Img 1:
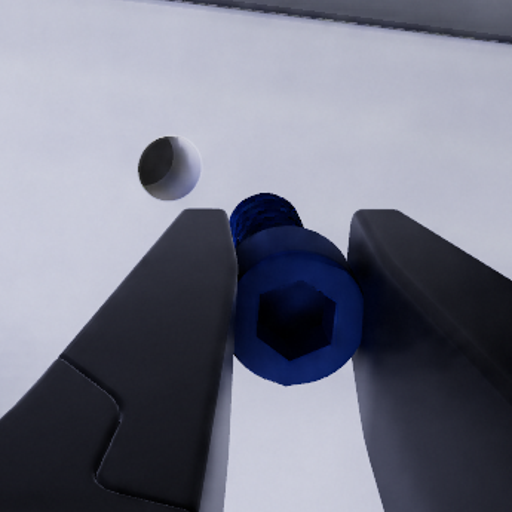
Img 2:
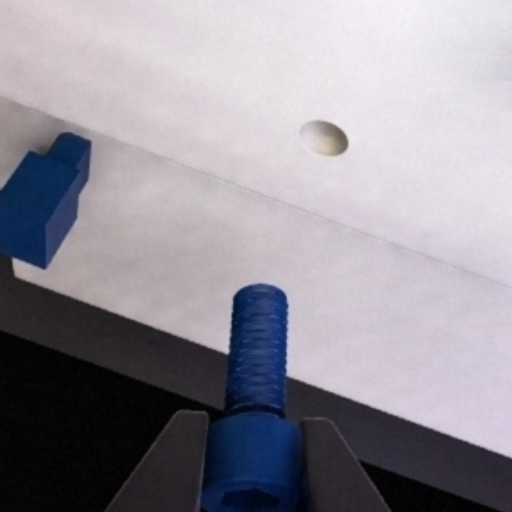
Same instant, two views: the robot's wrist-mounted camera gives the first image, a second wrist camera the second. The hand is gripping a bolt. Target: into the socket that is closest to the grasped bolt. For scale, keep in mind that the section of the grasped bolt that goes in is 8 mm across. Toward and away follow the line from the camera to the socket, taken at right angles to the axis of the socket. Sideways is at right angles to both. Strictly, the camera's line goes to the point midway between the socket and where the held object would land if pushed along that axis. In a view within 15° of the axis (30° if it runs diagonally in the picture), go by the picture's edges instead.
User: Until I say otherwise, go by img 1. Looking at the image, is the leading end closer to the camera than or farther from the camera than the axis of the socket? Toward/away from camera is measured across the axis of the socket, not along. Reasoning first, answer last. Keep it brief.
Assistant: Img 1: leading end at [263, 226], socket at [170, 168]
Img 2: leading end at [260, 299], socket at [323, 139]
Let g be the gap along the axis, d the offset away from img 1's camera, and s the offset downward in img 1
s ≈ 1.2 mm
In img 1 it looks 12.1 mm out along the axis: 0.3 g + 0.95 d - 0.01 s = 12.1
In img 2 it looks 25.2 mm out along the axis: 0.74 g - 0.26 d - 0.61 s = 25.2
Solving: g = 35.6 mm, d = 1.5 mm
Final answer: Farther
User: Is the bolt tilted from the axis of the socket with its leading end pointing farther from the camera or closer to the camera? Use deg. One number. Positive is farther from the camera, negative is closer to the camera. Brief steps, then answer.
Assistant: Leading end at [263, 226]
20 mm back along its center line: [284, 287]
If it were straight, that would be at [337, 265]
The difference has a component of 33.9 px closer to the camera
At about 9.65 px/mm, that's 33.9 / 9.65 = 3.5 mm
Its rear end leans asin(3.5 / 20) = 10° that way, so its leading end points farther from the camera
Final answer: +10
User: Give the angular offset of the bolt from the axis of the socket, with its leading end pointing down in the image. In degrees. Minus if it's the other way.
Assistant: -12
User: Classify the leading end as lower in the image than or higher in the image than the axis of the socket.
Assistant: Lower
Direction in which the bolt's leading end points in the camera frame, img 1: [0.01, -0.25, 0.97]
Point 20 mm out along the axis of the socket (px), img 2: [292, 225]
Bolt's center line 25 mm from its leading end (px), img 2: [251, 472]
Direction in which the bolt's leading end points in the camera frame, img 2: [-0.02, -0.71, 0.70]
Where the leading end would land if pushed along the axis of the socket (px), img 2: [321, 131]
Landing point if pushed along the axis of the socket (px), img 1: [174, 180]
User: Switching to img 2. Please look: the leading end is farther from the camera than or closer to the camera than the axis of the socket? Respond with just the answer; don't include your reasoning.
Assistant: Closer
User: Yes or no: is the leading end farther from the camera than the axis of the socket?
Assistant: No
